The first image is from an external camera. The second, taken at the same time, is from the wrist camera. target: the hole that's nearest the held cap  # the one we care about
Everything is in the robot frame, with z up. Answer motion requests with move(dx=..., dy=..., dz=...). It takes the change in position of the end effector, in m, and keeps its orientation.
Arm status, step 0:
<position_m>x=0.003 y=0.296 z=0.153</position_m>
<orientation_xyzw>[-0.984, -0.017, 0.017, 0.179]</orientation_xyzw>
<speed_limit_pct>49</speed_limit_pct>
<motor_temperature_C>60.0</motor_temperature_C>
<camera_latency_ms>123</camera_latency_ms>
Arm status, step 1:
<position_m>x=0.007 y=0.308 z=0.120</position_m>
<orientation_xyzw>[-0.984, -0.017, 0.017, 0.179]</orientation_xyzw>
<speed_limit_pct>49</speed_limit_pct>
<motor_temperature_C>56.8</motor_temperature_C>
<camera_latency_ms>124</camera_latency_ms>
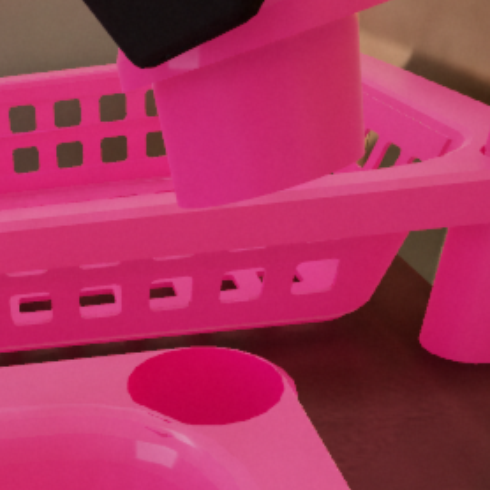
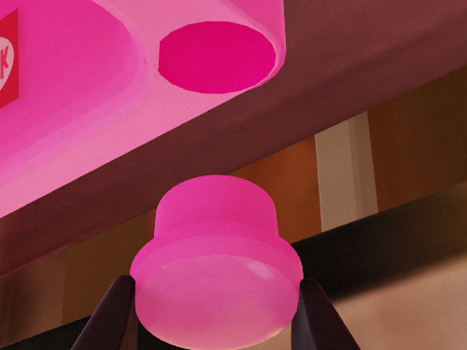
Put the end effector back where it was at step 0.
move(dx=-0.004, dy=-0.012, dz=0.033)
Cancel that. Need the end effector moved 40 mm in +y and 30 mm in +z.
move(dx=0.000, dy=0.040, dz=0.030)
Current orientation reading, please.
[-0.984, -0.017, 0.017, 0.179]
